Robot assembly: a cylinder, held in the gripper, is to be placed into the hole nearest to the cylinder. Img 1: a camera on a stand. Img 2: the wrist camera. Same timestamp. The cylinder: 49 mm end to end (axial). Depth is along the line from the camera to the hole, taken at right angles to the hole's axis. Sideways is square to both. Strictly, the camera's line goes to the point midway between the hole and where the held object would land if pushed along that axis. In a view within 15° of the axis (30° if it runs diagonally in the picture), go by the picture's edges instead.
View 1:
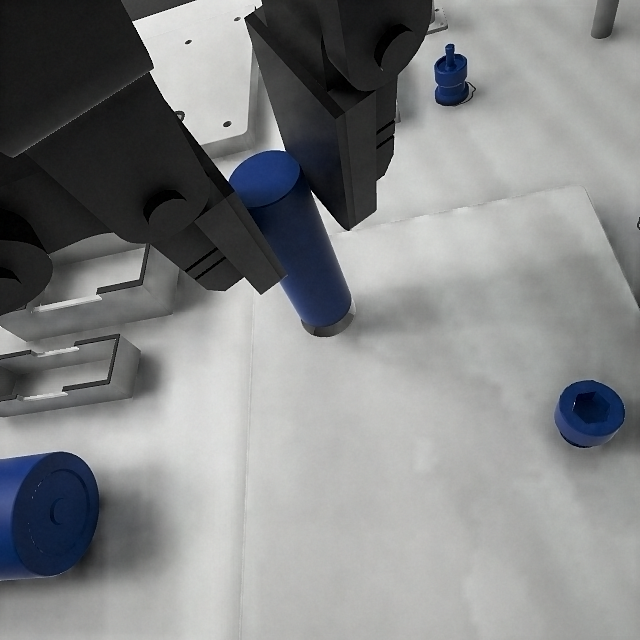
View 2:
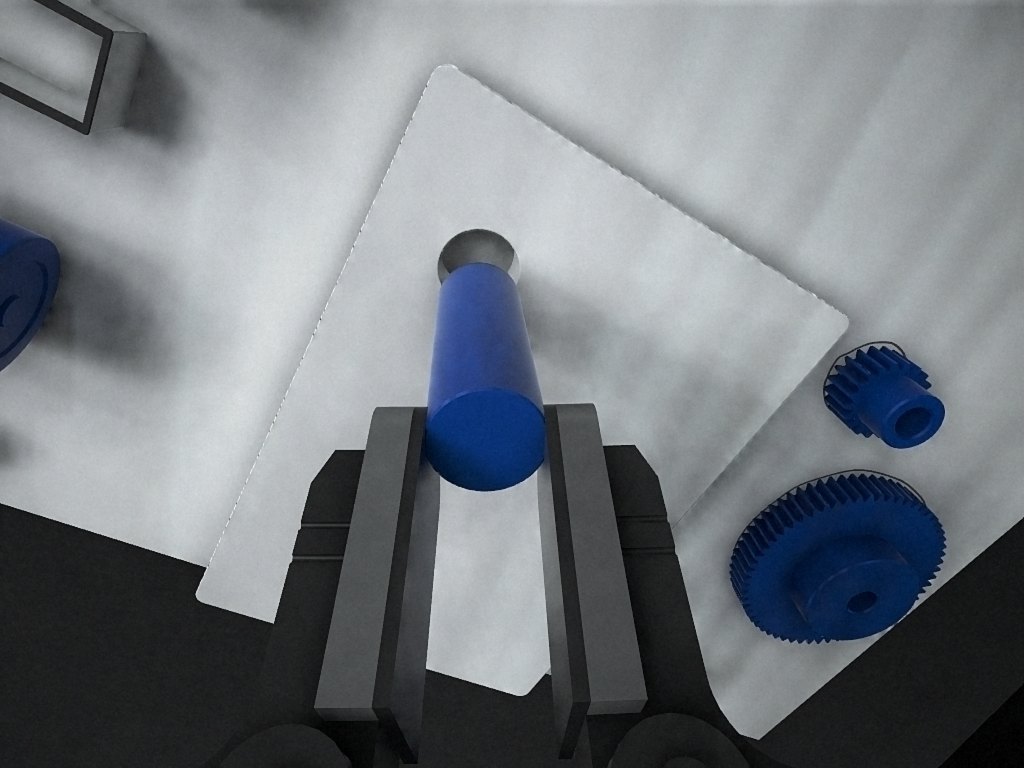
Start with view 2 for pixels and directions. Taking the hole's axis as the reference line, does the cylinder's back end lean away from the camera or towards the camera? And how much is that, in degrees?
away, 1°
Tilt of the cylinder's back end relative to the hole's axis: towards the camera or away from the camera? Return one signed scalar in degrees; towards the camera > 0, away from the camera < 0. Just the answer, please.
-1
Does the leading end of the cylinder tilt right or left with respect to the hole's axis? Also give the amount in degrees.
0°
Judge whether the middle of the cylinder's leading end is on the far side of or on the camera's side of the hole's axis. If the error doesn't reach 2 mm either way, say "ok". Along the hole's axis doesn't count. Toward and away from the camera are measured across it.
far side
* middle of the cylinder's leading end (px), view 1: [324, 303]
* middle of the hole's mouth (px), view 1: [327, 312]
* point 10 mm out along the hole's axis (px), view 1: [318, 294]
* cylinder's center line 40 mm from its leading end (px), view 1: [277, 208]
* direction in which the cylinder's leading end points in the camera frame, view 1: [0.26, 0.49, 0.83]
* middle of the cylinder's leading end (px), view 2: [479, 300]
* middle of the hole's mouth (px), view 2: [478, 269]
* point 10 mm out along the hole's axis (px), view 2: [480, 286]
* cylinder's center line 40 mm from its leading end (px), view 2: [485, 406]
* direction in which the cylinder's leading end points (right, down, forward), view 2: [-0.07, -0.49, 0.87]
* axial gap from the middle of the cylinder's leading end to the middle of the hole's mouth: 9.5 mm
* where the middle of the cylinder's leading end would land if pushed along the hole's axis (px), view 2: [477, 284]
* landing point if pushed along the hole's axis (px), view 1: [332, 320]
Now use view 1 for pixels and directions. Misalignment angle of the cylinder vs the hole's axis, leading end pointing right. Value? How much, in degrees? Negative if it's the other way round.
0
